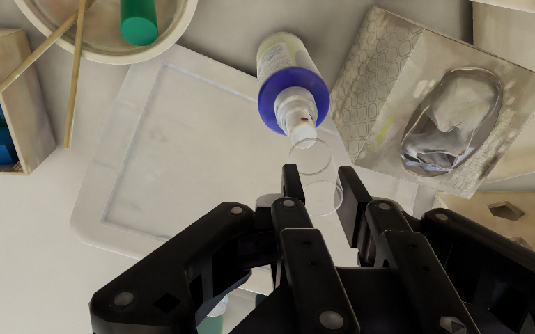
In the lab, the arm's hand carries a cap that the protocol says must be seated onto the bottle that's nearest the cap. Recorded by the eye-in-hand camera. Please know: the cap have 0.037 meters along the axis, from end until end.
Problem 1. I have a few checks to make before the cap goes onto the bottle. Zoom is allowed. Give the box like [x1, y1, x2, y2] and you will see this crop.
[260, 100, 380, 220]
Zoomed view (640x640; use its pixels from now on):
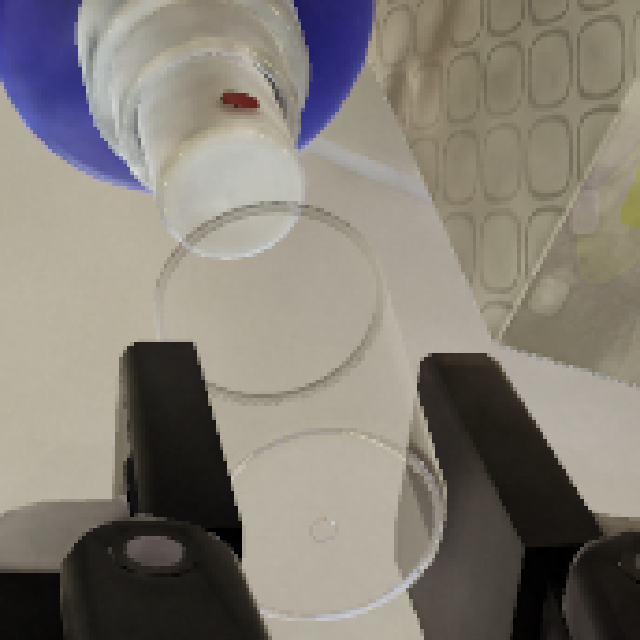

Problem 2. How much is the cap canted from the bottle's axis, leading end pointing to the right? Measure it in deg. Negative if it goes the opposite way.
1

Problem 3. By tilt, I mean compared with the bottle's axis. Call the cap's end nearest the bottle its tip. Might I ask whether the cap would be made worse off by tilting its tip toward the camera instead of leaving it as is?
Yes

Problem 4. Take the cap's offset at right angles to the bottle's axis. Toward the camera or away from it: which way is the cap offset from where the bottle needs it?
Away

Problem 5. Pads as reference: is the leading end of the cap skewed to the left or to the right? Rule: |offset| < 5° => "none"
none
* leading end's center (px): (268, 304)
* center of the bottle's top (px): (232, 195)
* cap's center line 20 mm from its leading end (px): (295, 416)
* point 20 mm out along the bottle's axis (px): (256, 283)
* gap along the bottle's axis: 17.9 mm
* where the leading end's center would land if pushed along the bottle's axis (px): (246, 224)
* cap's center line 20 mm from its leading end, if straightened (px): (298, 410)
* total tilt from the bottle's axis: 2°
